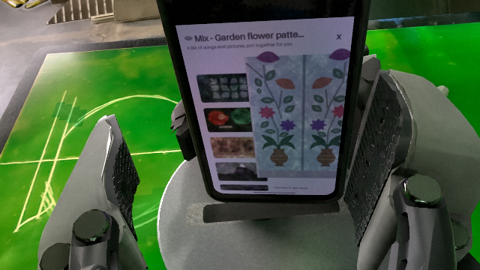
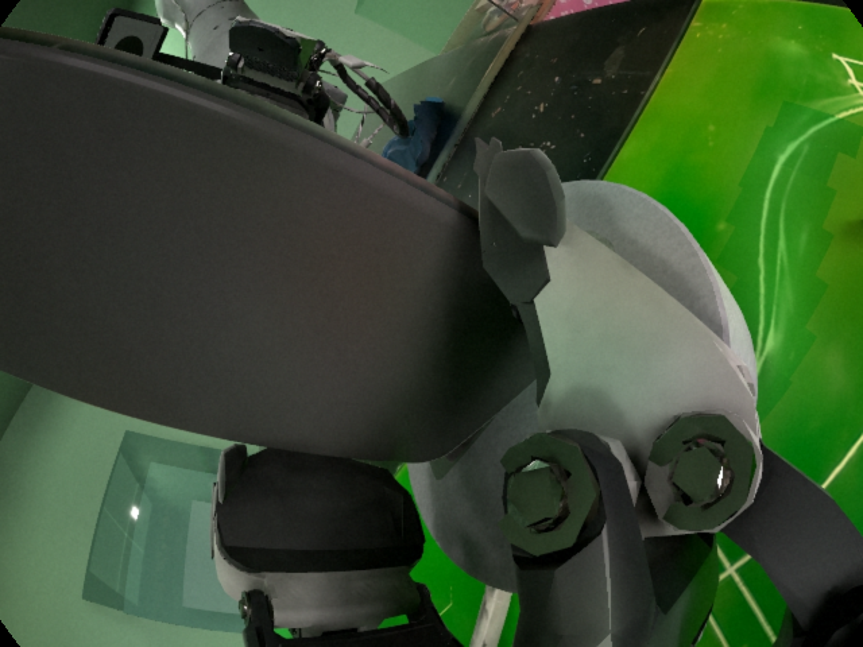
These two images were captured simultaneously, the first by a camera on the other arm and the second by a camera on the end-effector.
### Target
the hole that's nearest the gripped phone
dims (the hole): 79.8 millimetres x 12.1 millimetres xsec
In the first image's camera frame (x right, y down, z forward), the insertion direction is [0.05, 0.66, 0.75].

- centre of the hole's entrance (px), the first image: [270, 208]
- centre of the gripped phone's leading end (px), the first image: [273, 197]
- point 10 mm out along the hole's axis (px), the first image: [270, 199]
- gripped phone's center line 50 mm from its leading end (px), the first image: [270, 136]
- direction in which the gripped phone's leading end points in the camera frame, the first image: [0.10, 0.72, 0.68]
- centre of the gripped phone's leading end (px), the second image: [506, 390]
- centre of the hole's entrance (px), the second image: [508, 372]
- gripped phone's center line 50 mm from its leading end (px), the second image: [354, 353]
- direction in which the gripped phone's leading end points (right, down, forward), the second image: [0.79, 0.27, 0.56]
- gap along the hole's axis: 1.9 mm
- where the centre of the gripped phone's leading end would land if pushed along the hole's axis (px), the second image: [511, 391]
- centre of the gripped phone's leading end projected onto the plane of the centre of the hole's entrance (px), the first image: [273, 199]
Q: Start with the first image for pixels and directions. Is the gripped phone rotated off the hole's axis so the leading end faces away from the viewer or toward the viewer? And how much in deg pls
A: toward, 5.1°
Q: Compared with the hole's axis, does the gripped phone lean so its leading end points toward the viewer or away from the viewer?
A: toward
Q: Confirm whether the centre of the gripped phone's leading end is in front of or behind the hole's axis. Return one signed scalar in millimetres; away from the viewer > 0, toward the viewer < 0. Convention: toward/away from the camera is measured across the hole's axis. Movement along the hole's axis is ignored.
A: 6.2
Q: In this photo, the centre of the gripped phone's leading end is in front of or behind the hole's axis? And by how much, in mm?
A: behind, 6.2 mm
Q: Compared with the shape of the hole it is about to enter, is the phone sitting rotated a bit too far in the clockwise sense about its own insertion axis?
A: Yes
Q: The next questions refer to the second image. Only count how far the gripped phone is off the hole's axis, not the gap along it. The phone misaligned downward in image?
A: Yes
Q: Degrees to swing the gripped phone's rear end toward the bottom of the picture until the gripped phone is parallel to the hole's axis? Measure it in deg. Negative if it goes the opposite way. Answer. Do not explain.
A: -0.7
